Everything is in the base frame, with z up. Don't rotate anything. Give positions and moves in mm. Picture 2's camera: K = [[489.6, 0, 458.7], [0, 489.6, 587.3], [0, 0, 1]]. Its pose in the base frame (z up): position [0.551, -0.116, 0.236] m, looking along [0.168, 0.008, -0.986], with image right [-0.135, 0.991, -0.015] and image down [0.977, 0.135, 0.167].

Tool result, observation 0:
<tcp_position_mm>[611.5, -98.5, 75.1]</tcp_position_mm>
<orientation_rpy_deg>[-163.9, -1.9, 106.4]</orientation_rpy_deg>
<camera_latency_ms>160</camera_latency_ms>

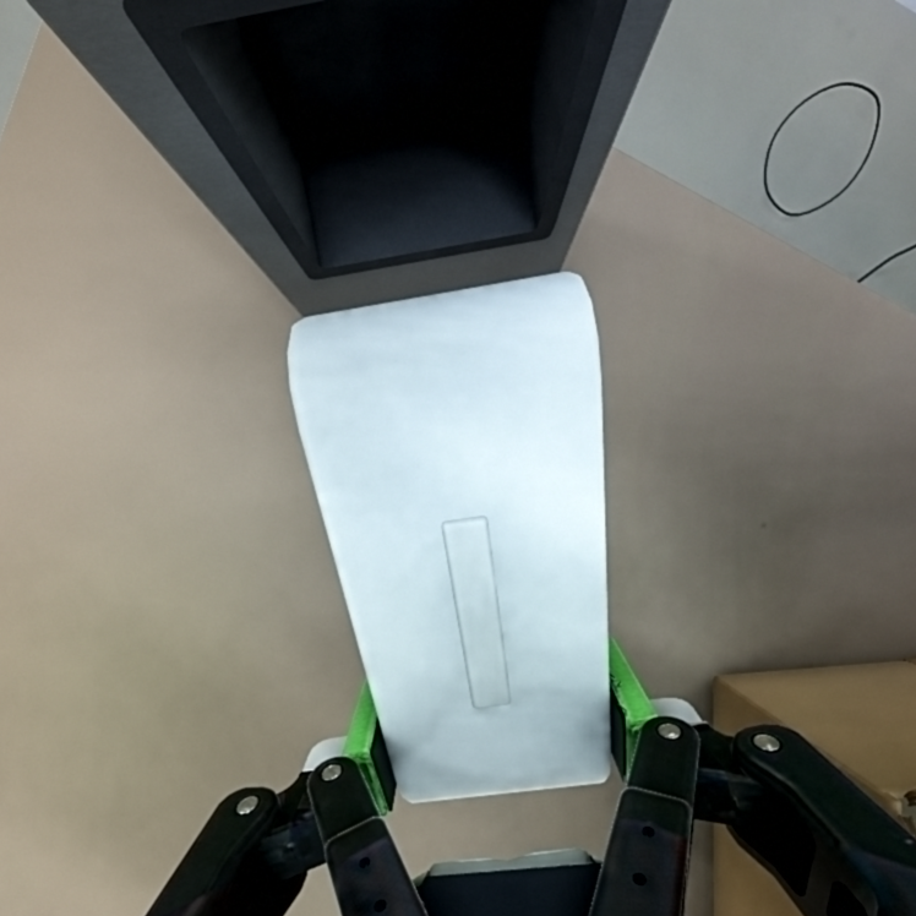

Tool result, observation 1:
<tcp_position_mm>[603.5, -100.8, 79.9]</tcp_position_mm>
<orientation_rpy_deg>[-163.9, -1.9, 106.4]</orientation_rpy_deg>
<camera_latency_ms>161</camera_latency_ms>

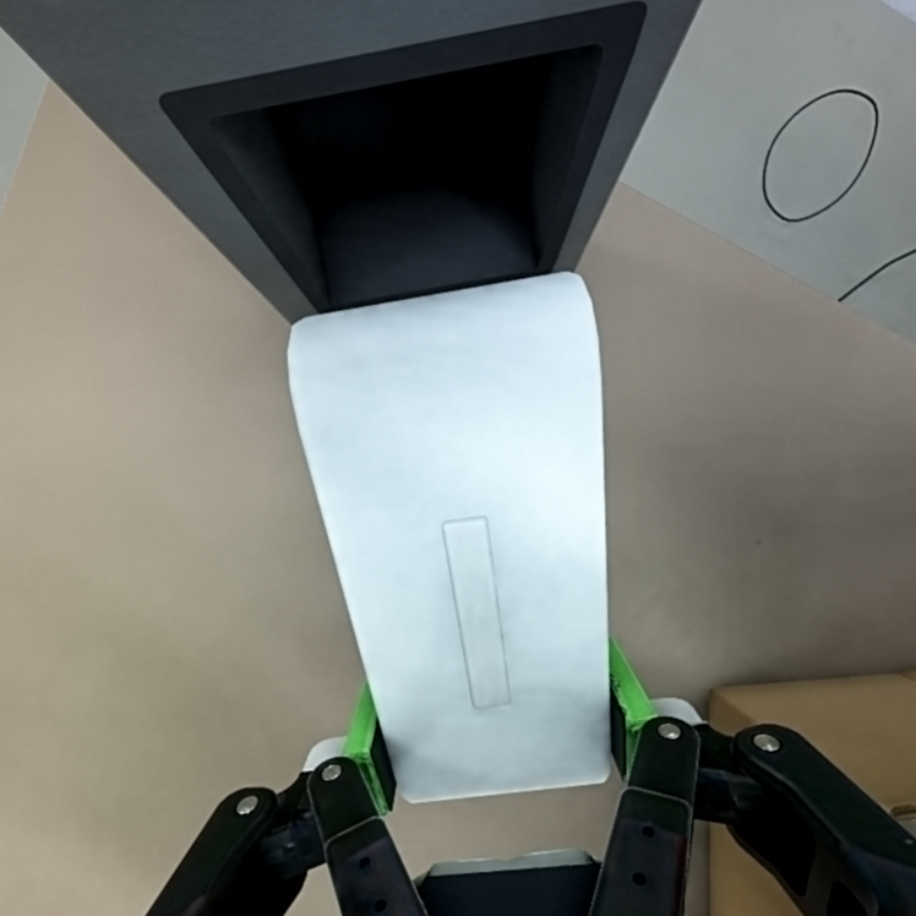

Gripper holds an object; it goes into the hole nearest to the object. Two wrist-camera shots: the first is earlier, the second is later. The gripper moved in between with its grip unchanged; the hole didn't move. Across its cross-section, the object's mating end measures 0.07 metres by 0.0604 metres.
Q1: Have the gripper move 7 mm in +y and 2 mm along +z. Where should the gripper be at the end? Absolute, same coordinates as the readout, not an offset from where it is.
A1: [603.5, -93.8, 81.9]
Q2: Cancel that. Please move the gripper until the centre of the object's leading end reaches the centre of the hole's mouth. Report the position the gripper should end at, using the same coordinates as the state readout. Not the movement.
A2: [586.0, -106.2, 80.1]
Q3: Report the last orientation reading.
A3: [-163.9, -1.9, 106.4]
